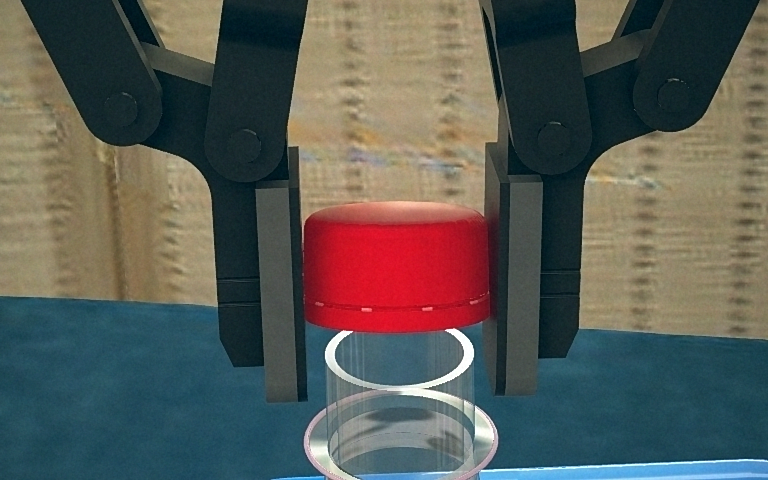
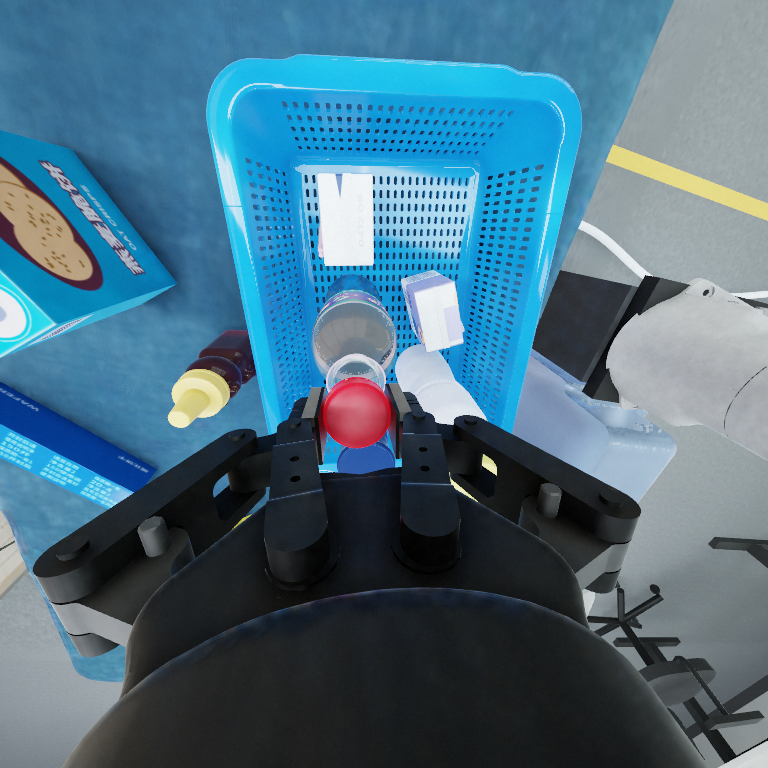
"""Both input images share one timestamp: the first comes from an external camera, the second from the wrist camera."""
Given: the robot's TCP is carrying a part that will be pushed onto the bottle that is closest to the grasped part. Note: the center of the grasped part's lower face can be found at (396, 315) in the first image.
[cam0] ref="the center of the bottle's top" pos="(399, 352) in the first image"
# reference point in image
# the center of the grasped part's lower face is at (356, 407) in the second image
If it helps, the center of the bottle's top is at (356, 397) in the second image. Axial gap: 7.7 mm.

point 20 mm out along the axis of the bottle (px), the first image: (397, 244)
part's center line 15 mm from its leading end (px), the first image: (395, 224)
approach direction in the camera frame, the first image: [0.02, 0.90, 0.44]
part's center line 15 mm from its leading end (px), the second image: (357, 415)
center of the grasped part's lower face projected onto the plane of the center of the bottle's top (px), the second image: (356, 400)
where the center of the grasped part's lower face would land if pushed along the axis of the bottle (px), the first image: (397, 356)
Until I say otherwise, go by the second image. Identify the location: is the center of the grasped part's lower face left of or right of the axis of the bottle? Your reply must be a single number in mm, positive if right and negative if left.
-0.4
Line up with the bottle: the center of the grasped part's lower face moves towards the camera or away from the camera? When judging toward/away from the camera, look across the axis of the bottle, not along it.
towards
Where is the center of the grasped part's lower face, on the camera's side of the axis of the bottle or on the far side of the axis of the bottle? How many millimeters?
far side, 1.2 mm
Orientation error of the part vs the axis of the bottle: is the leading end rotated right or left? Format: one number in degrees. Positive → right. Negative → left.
-1.1
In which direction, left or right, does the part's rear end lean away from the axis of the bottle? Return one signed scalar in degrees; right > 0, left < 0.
1.1
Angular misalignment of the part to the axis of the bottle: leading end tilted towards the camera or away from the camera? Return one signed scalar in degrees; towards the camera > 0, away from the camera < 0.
-17.6
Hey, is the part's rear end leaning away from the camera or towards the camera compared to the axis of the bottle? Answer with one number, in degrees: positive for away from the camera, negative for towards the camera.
-17.6
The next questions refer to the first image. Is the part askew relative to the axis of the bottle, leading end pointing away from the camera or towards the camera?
towards
